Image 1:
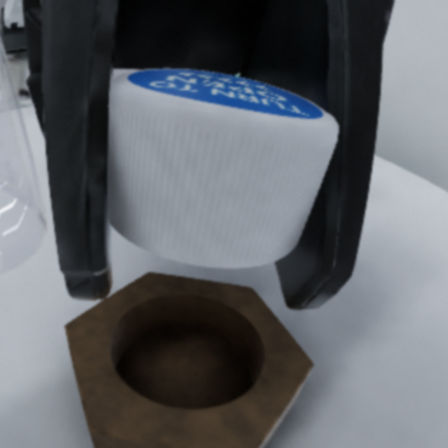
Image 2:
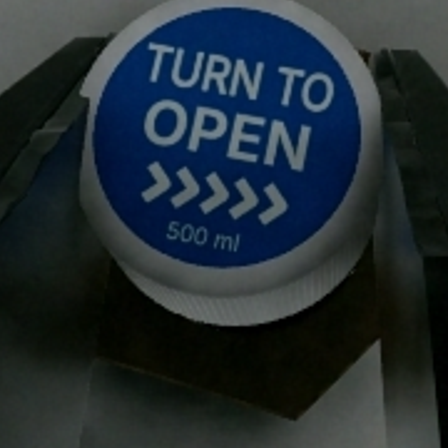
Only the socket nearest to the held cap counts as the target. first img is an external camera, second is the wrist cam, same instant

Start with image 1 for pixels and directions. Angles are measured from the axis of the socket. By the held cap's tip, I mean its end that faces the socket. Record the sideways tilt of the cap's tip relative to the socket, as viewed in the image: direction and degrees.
Left, 3°
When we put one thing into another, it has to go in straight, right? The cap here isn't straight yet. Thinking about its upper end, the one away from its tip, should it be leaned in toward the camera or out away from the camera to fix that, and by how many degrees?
Out away from the camera, 6 degrees.
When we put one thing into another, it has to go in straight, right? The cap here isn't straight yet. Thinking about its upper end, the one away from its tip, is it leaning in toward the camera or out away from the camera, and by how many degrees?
In toward the camera, 6 degrees.
